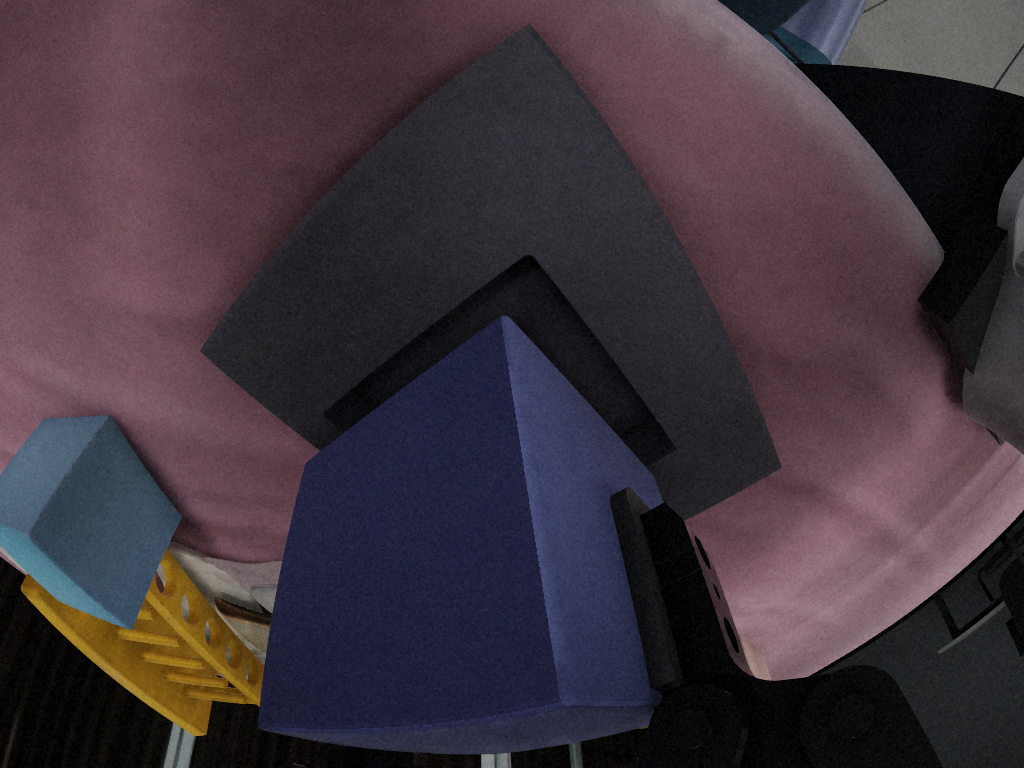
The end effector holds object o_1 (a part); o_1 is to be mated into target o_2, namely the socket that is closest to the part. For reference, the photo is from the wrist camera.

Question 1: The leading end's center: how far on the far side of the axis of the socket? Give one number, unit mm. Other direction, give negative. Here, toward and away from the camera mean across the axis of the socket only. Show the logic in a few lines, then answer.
Leading end at (488, 473), socket at (507, 435)
Gap along the axis ≈ 6.0 mm
Pushed straight in, it lands at (488, 456)
Its miss has a component of 21.1 px away from the camera
Scale that way ≈ 2.66 px/mm
Offset = 21.1 / 2.66 = 7.9 mm
Answer: 7.9

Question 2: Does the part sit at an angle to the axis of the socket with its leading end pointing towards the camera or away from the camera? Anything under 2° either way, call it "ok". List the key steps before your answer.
If it were straight, the part would be seen about 48° from end-on
It's seen about 51° from end-on
Its back end leans 51 - 48 = 3° away from the camera, so its leading end points towards the camera
Answer: Towards
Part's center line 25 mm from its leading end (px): (495, 557)
